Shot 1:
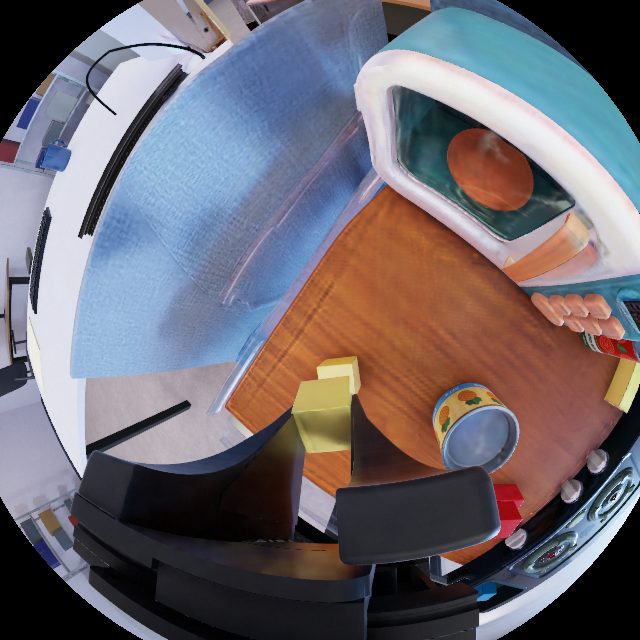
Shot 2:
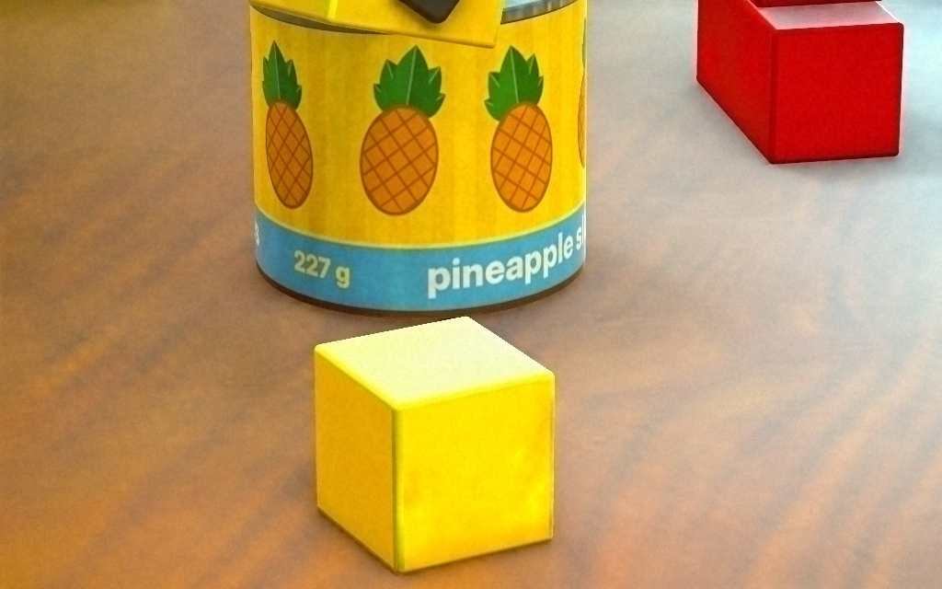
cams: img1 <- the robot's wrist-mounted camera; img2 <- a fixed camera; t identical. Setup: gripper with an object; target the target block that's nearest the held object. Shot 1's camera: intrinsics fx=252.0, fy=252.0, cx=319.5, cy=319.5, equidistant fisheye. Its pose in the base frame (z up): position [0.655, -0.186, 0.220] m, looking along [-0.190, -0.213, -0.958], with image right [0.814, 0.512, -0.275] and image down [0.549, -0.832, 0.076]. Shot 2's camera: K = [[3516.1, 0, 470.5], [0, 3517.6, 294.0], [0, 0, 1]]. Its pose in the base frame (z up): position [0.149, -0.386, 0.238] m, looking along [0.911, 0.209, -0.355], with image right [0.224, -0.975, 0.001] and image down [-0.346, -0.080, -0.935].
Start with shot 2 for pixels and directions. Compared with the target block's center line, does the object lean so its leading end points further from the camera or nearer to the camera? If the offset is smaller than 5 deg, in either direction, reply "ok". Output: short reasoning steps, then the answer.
If it were straight, the object would be seen about 74° from end-on
It's seen about 88° from end-on
Its rear end leans 88 - 74 = 14° further from the camera, so its leading end points nearer to the camera
Final answer: Nearer
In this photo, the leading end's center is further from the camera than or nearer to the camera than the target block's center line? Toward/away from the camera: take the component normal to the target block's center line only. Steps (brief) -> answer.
Shot 2: leading end at [369, 26], target block at [432, 358]
Shot 1: leading end at [330, 399], target block at [336, 382]
Let g be the gap along the axis, d the offset away from shot 2's camera, and s the offset to the right in shot 2
s ≈ -9.6 mm
In shot 2 it looks 51.6 mm out along the axis: 0.93 g + 0.37 d = 51.6
In shot 1 it looks 2.8 mm across the axis (right is positive): 0.97 d + 0.24 s = 2.8
Solving: g = 53.4 mm, d = 5.3 mm
Final answer: Further
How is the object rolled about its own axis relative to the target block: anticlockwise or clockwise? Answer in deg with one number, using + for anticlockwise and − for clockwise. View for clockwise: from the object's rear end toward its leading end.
+1
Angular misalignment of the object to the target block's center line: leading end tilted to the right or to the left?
Left
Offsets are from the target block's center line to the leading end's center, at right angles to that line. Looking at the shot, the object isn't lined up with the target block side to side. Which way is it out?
Left
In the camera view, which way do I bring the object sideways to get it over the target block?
To the right
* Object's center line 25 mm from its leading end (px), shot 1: [326, 427]
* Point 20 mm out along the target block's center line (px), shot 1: [330, 390]
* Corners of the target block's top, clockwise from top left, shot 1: [315, 366], [351, 363], [356, 397], [321, 399]
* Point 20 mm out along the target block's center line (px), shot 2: [432, 240]
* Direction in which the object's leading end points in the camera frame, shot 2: [-0.17, 0.98, 0.11]
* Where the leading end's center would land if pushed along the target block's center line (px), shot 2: [373, 346]
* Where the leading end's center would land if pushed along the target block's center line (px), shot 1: [346, 374]
